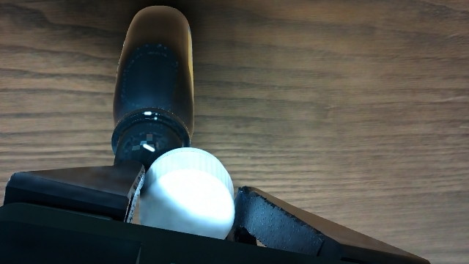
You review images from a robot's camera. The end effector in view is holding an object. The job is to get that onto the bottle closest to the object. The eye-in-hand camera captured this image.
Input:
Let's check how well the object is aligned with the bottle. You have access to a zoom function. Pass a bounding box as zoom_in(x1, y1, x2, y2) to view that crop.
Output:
zoom_in(40, 4, 300, 264)
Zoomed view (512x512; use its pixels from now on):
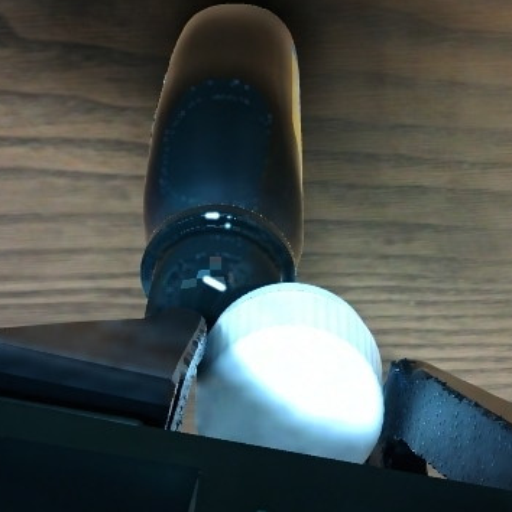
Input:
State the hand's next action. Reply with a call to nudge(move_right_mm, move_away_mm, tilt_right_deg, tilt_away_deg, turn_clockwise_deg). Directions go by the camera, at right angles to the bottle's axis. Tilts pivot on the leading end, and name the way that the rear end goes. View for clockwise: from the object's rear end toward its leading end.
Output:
nudge(-13.7, -0.7, 1, 14, 0)
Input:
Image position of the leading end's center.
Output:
(289, 359)
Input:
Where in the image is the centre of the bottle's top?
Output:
(213, 325)
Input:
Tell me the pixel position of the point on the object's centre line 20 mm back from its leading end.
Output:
(290, 414)
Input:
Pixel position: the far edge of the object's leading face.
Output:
(284, 433)
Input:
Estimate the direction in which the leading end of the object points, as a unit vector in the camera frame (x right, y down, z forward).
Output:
[-0.09, -0.32, 0.94]
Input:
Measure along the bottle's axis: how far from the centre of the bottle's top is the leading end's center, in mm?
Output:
7.9 mm
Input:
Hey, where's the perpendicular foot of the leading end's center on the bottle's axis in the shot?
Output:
(209, 353)
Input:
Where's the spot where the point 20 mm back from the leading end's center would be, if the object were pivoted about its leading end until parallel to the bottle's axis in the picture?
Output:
(289, 440)
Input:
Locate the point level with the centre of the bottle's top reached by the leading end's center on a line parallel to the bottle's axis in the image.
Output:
(290, 332)
